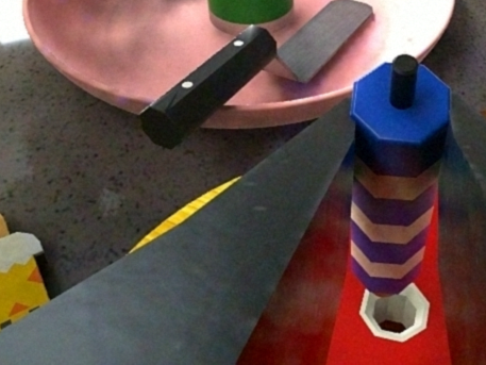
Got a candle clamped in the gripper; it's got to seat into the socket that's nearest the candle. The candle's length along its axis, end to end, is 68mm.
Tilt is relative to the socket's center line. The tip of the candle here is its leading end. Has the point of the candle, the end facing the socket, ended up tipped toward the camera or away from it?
Away from it

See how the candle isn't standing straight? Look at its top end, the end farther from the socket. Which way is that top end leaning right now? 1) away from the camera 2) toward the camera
2

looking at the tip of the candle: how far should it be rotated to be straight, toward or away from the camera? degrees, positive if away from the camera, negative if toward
-15°

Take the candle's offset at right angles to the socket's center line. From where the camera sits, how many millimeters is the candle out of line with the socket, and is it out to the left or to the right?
3 mm, to the left

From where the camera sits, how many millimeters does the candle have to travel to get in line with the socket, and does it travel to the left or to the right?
3 mm, to the right

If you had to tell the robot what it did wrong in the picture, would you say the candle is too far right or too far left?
I'd say it's too far left.

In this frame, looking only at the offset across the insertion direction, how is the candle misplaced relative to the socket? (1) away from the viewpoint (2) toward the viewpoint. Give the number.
2

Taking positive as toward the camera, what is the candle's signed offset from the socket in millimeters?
+4 mm
